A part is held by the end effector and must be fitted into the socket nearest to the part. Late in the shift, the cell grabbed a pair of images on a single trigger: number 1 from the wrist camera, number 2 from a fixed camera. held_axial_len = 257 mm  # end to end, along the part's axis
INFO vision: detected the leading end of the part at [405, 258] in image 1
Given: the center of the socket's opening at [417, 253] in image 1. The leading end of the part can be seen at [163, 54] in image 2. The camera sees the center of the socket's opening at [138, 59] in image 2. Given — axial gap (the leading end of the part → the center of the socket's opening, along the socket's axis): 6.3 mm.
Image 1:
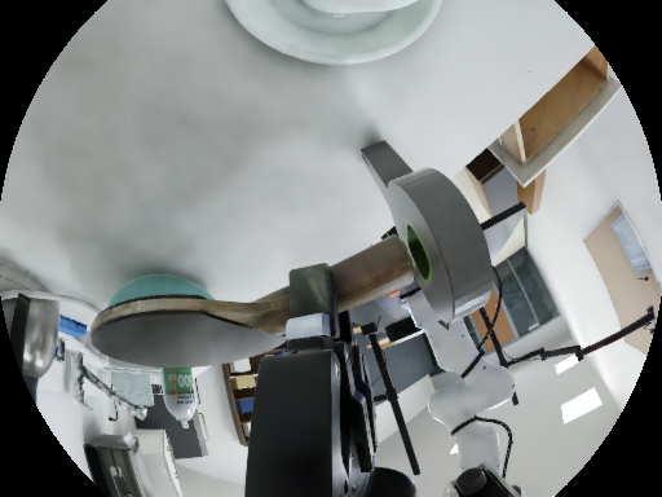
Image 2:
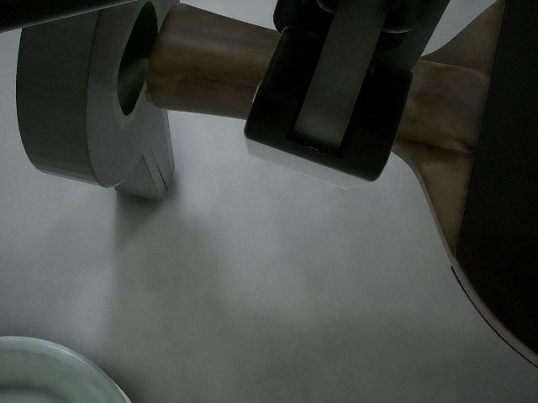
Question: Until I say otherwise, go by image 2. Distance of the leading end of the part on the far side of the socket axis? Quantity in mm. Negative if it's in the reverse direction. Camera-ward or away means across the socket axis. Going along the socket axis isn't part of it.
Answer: 4
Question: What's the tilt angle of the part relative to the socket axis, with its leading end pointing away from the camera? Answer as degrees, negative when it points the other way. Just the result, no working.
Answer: 2
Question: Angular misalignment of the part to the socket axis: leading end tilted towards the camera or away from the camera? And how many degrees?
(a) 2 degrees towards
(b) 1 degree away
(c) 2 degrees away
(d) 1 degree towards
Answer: c
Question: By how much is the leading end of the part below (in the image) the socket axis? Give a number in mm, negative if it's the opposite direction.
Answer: -3
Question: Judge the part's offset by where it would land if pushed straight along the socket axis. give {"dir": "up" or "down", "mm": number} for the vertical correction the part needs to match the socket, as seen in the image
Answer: {"dir": "down", "mm": 3}
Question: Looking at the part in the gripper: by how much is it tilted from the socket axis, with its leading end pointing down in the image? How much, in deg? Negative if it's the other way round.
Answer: 1
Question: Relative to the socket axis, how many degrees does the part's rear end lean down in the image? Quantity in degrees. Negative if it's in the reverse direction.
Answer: -1
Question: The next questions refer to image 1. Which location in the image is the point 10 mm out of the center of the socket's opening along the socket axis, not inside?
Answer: [401, 260]
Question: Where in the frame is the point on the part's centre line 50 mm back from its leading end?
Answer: [326, 293]
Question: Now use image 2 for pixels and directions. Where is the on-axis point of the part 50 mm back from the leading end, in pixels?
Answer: [316, 85]
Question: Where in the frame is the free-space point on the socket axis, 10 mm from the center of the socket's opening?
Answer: [168, 65]
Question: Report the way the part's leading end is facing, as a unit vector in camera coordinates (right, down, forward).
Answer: [-0.96, -0.22, 0.16]
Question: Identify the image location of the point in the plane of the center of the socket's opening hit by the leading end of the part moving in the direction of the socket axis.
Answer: [144, 50]
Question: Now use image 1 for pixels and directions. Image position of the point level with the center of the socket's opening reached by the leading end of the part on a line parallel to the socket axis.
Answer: [415, 254]
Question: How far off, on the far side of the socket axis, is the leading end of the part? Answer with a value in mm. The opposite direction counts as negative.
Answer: 5
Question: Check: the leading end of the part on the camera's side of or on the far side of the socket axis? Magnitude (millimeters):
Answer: far side, 5 mm
